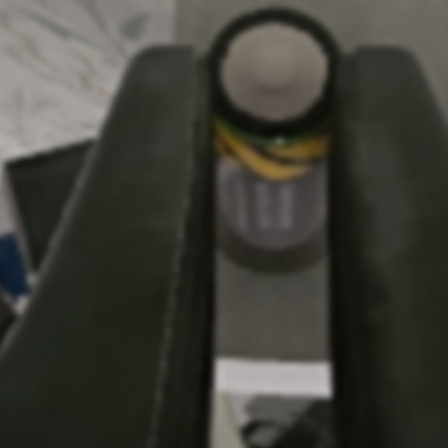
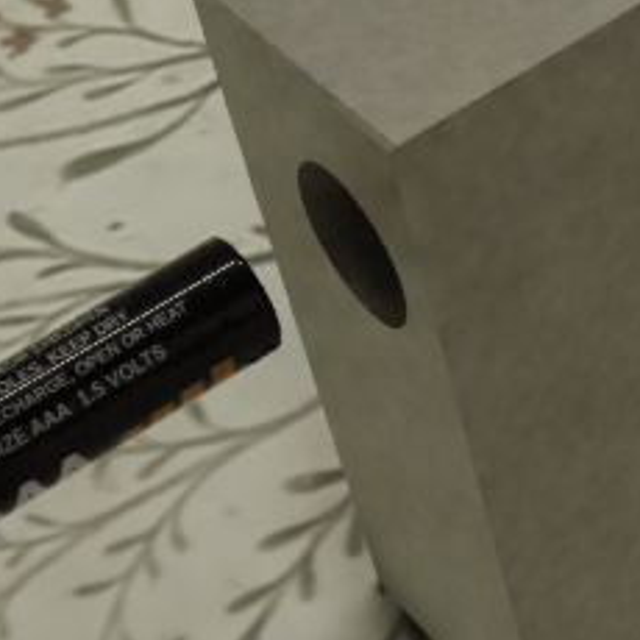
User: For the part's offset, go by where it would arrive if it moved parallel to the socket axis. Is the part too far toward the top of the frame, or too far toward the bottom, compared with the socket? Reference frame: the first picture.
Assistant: Too far toward the bottom
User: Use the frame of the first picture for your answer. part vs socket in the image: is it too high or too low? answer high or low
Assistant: low
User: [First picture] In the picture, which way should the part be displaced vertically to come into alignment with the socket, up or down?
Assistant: Up
